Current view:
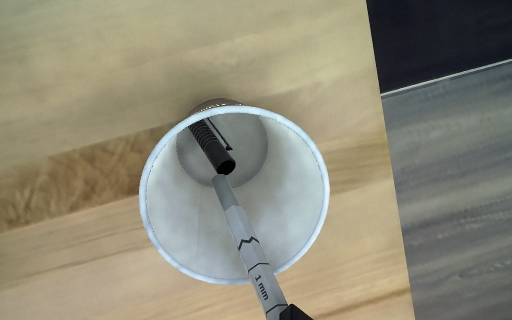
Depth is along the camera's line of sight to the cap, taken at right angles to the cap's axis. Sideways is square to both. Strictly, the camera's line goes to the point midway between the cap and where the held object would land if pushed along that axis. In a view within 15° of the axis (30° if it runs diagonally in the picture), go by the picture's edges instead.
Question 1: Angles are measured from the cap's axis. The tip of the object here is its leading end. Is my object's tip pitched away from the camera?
Yes.
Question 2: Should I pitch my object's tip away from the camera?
No.
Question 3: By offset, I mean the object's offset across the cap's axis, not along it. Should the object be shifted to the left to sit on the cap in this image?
No
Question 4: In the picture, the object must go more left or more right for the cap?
More right
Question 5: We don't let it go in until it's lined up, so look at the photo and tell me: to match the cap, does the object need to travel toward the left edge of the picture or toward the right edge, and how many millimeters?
Toward the right edge, 7 mm
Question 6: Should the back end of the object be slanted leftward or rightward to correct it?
It should be slanted rightward.
